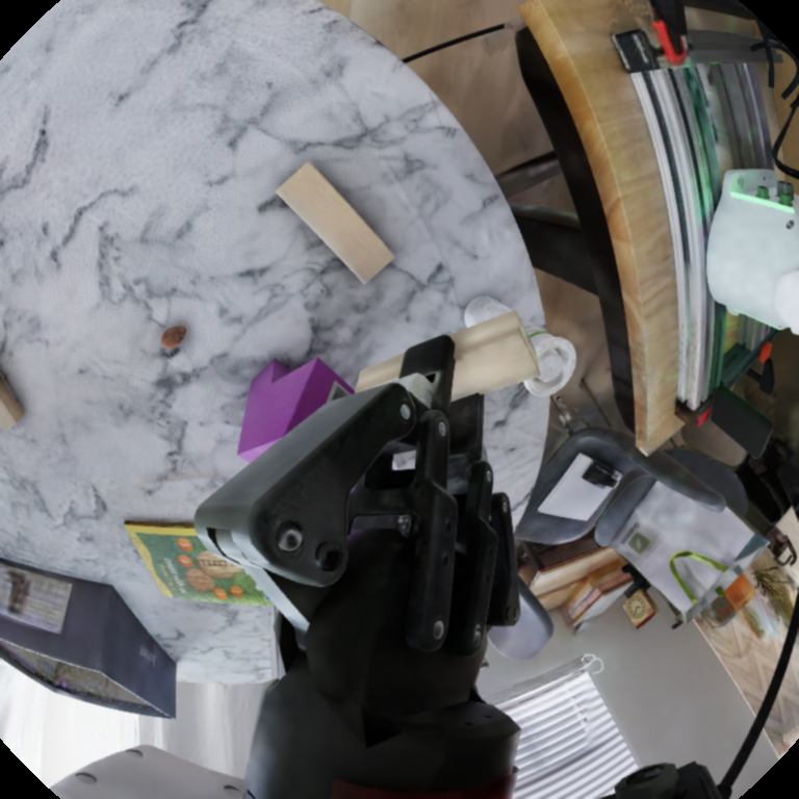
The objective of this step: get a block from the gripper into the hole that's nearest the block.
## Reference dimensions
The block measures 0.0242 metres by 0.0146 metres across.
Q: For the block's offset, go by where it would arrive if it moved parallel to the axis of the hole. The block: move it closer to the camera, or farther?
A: Farther
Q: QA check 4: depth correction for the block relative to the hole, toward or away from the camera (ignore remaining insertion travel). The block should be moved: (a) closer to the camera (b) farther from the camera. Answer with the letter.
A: b
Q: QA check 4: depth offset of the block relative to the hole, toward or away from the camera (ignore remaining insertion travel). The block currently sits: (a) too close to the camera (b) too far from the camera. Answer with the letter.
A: a
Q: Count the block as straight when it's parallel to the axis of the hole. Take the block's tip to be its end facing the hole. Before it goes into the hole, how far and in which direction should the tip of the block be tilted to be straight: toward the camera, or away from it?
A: 4° away from the camera
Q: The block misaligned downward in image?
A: No
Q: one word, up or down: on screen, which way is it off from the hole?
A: up
